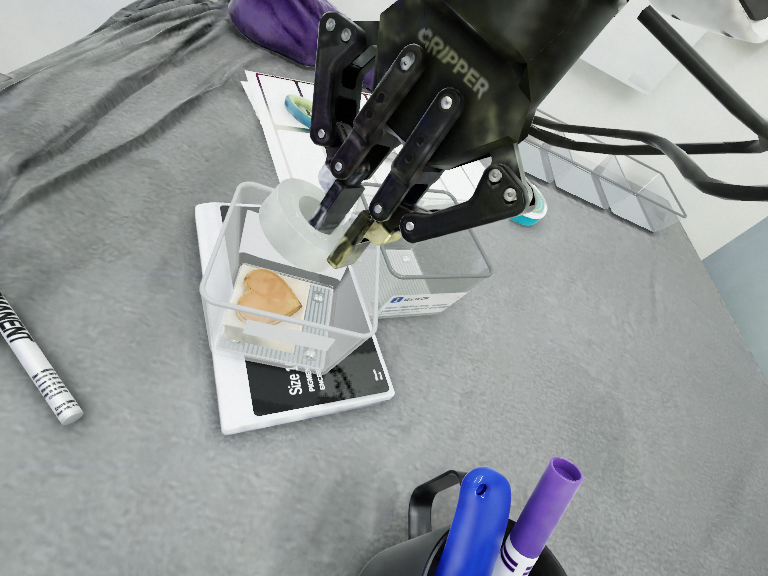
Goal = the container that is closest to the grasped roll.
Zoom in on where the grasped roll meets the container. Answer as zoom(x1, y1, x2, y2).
zoom(0, 90, 390, 480)
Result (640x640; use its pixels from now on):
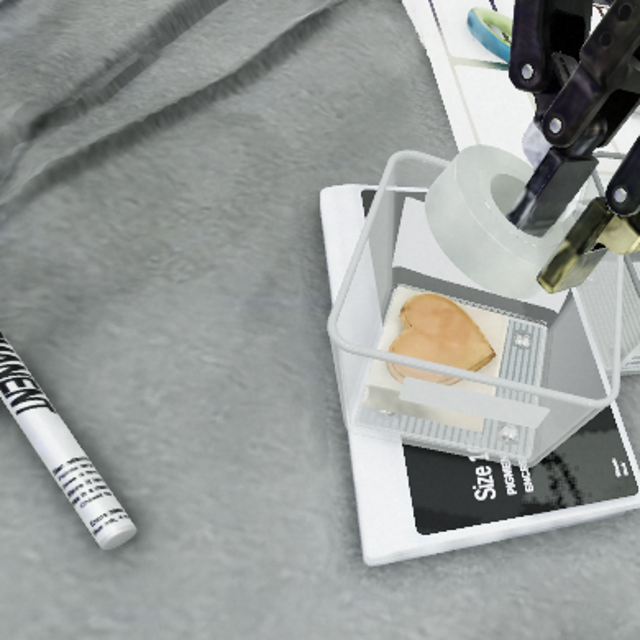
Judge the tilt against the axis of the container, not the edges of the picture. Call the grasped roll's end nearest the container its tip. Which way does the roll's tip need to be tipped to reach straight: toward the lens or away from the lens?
Away from the lens, by 8.9°.
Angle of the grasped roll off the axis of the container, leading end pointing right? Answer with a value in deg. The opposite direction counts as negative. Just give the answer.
-20.1
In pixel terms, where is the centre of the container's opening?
(499, 268)
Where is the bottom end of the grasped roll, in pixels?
(490, 237)
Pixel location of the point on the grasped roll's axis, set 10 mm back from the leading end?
(507, 220)
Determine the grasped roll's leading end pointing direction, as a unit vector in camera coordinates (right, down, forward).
[-0.69, 0.52, 0.50]
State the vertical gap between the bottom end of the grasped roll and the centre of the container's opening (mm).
11.8
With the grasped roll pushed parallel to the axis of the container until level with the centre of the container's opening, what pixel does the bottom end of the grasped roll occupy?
(483, 258)
